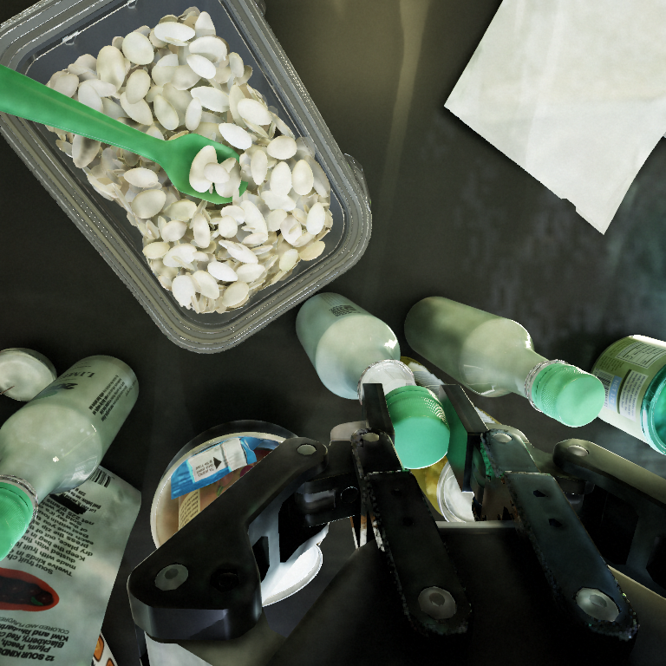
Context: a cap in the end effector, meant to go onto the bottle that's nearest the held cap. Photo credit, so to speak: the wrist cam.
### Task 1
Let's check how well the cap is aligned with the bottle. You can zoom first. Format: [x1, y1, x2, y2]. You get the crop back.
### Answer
[340, 360, 460, 480]
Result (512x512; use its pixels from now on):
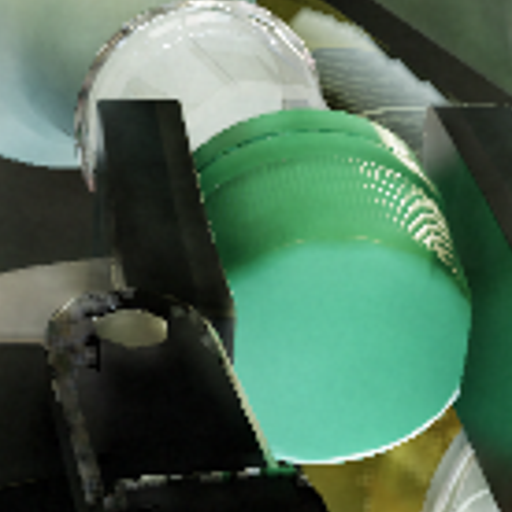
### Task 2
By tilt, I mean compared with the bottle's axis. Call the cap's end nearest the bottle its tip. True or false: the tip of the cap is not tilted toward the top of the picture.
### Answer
False
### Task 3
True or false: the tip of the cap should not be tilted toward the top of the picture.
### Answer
True
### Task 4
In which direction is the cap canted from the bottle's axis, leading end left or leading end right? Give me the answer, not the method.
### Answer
Right
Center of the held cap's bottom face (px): (294, 221)
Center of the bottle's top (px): (254, 180)
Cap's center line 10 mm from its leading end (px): (312, 292)
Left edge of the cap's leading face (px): (156, 215)
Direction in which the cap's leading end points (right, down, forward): [0.00, -0.46, 0.89]
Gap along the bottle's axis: 11 mm
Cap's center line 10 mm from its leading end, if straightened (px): (337, 266)
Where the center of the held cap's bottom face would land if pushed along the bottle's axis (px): (255, 178)
